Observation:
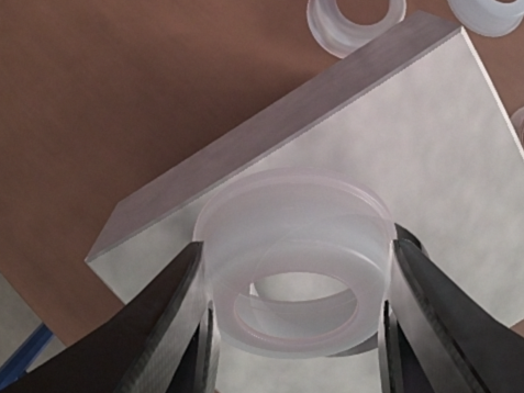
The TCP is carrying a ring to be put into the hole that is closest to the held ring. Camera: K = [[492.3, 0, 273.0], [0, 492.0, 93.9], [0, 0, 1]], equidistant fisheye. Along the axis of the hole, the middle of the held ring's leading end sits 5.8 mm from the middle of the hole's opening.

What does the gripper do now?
Tilt the ring's back end 3.3 degrees right and 12.7 degrees closer to the camera, pivoting on its leading end. Shift the ring 9 mm right and 21 mm farther from the camera. Then guide it straight in.
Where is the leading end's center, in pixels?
(294, 245)
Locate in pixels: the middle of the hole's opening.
(343, 293)
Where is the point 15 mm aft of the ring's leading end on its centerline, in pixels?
(296, 298)
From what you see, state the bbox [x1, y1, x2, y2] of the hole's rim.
[249, 214, 432, 357]
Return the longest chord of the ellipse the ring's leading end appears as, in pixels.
201 px
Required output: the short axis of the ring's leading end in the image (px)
140 px
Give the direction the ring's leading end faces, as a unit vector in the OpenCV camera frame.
[0.01, -0.48, 0.88]
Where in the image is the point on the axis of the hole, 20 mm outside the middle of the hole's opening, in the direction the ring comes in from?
(354, 348)
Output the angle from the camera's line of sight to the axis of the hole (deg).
39.5 degrees
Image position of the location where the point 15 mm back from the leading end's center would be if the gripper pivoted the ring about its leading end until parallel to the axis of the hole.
(298, 286)
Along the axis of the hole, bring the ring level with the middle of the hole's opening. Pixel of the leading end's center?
(293, 231)
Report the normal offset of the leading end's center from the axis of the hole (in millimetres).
23 mm
